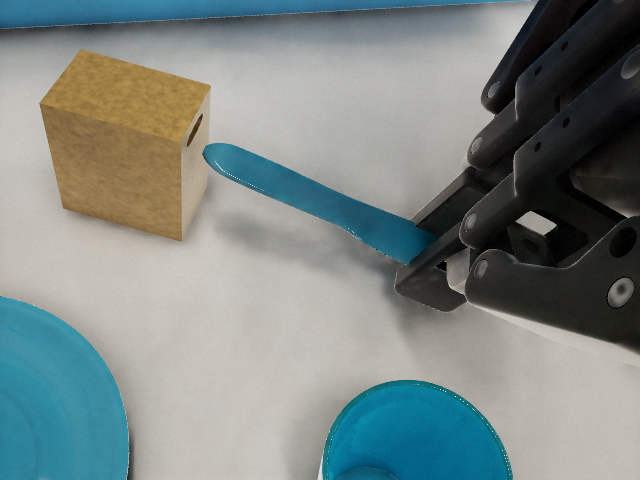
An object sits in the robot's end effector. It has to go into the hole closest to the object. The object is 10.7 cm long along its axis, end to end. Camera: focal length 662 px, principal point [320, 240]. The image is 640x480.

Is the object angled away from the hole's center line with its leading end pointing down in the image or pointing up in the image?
Up

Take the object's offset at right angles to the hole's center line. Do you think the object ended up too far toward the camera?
No

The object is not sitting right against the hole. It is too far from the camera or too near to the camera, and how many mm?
Too far from the camera, by 2.2 mm.

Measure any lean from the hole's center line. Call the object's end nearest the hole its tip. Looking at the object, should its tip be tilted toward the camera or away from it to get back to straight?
away

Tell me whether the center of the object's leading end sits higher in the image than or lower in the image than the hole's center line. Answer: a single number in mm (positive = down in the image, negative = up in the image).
4.9

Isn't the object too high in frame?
No

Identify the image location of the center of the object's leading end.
[203, 149]

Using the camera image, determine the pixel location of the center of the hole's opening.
[195, 129]

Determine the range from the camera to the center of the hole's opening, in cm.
20.3 cm

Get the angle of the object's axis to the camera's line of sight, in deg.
86 deg

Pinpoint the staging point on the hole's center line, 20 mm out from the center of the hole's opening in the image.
[259, 148]

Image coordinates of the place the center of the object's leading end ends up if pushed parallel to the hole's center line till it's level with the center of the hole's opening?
[192, 146]

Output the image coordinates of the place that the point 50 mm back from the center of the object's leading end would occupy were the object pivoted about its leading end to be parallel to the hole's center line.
[364, 194]

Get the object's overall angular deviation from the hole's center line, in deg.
12 deg
